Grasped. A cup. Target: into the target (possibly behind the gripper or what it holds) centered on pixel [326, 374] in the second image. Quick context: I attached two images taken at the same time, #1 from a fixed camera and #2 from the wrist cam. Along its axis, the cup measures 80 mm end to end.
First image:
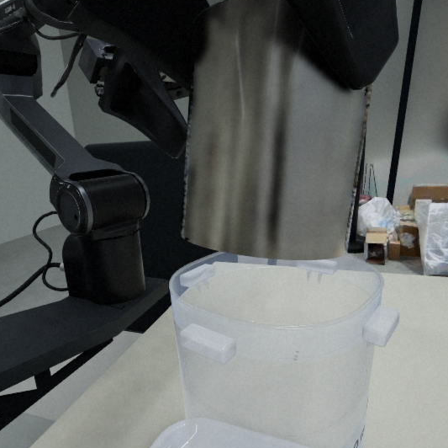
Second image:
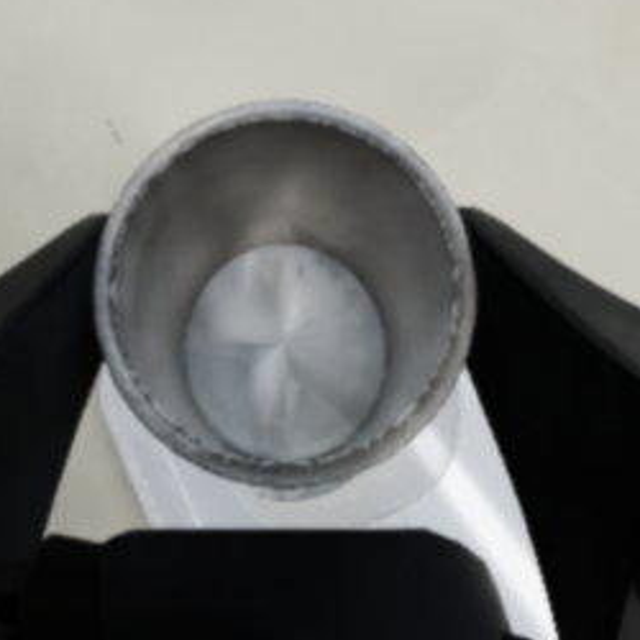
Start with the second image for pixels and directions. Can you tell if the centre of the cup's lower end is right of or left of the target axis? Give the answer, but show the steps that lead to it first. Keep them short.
Leading end at (284, 353), target at (326, 374)
Gap along the axis ≈ 10.9 mm
Pushed straight in, it lands at (285, 355)
Its miss has a component of 41.1 px left
Scale that way ≈ 3.27 px/mm
Offset = 41.1 / 3.27 = 12.6 mm
So: left

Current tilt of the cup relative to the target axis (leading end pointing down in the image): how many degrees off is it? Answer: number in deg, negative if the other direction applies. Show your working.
Leading end at (284, 353)
50 mm back along its center line: (284, 302)
If it were straight, that would be at (283, 340)
The difference has a component of 38.2 px up in the image
At about 4.93 px/mm, that's 38.2 / 4.93 = 7.7 mm
Its back end leans asin(7.7 / 50) = 9° that way, so its leading end points down in the image
So: 9

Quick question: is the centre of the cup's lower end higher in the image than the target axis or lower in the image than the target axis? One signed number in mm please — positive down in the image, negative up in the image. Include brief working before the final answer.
Leading end at (284, 353), target at (326, 374)
Gap along the axis ≈ 10.9 mm
Pushed straight in, it lands at (285, 355)
Its miss has a component of 19.0 px up in the image
Scale that way ≈ 3.67 px/mm
Offset = 19.0 / 3.67 = 5.2 mm
So: -5.2
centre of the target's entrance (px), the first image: (272, 273)
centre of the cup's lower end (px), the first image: (261, 238)
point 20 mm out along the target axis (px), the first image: (272, 225)
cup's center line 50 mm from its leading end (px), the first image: (274, 116)
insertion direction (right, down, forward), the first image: [0.05, 0.96, 0.27]
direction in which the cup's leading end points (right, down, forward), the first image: [-0.08, 0.98, 0.19]
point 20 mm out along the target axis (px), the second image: (330, 372)
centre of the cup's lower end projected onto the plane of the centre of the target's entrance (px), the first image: (261, 262)
